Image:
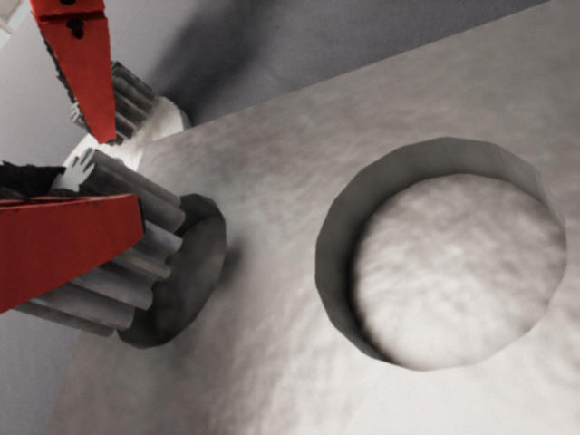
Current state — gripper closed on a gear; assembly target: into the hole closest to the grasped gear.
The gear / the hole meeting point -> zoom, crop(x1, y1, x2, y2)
crop(10, 90, 320, 400)
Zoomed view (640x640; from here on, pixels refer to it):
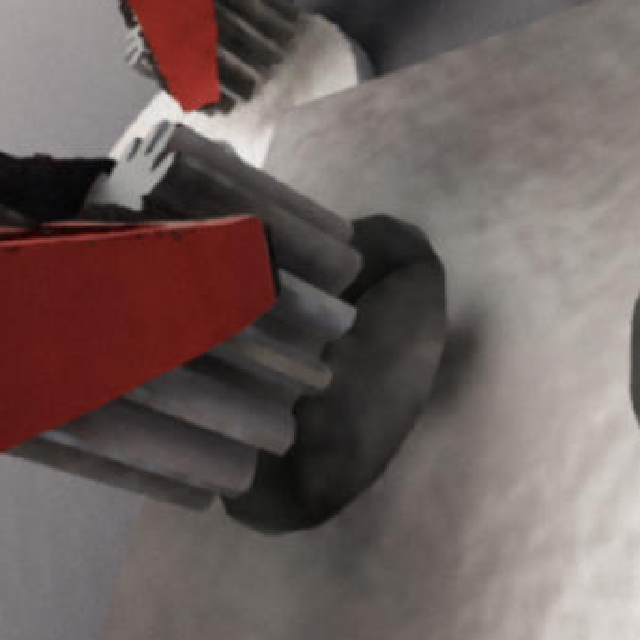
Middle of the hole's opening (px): (319,363)
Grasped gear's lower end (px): (263,354)
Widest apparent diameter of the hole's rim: 346 px
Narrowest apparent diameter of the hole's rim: 199 px
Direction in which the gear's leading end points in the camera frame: [0.65, 0.45, 0.61]
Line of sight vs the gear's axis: 67°
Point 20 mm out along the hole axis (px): (194,308)
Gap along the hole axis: 7 mm
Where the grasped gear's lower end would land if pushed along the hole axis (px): (306,372)
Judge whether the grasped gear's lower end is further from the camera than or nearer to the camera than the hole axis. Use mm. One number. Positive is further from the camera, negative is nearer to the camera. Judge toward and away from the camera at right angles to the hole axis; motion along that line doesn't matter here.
2
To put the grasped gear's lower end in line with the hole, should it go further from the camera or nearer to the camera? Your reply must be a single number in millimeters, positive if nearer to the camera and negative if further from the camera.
2
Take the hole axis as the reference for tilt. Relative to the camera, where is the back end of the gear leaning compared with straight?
Away from the camera
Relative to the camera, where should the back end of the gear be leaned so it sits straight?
Toward the camera
